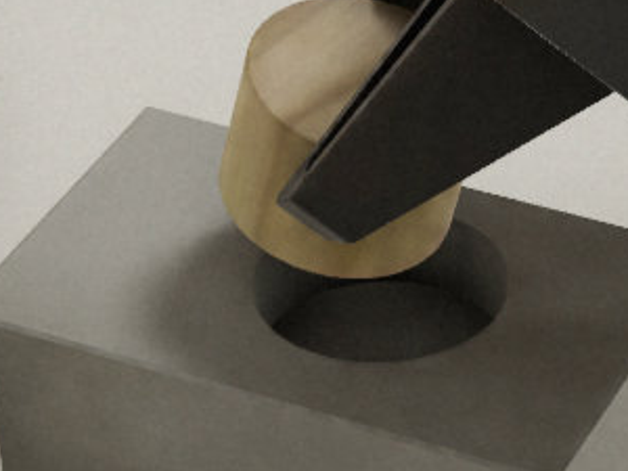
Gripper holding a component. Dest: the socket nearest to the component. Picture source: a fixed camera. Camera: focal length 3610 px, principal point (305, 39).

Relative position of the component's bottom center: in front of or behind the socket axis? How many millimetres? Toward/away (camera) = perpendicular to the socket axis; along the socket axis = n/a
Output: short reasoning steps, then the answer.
Bottom at (334, 195), socket at (380, 282)
Gap along the axis ≈ 11.9 mm
Pushed straight in, it lands at (338, 267)
Its miss has a component of 16.1 px away from the viewer
Scale that way ≈ 4.52 px/mm
Offset = 16.1 / 4.52 = 3.6 mm
Answer: 3.6 mm behind

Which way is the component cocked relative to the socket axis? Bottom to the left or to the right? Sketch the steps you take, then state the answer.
Bottom at (334, 195)
20 mm back along its center line: (364, 83)
If it were straight, that would be at (328, 69)
The difference has a component of 35.0 px to the right
At about 7.78 px/mm, that's 35.0 / 7.78 = 4.5 mm
Its back end leans asin(4.5 / 20) = 13° that way, so its bottom points to the left
Answer: Left

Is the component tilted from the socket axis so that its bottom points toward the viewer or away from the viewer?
Away

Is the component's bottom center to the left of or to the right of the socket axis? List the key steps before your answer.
Bottom at (334, 195), socket at (380, 282)
Gap along the axis ≈ 11.9 mm
Pushed straight in, it lands at (338, 267)
Its miss has a component of 41.6 px to the left
Scale that way ≈ 7.5 px/mm
Offset = 41.6 / 7.5 = 5.5 mm
Answer: Left
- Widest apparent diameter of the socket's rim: 258 px
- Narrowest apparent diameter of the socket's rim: 155 px
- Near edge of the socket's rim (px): (384, 362)
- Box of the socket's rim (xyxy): [252, 206, 509, 362]
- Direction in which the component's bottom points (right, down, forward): [-0.19, 0.74, 0.64]
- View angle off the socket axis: 53°
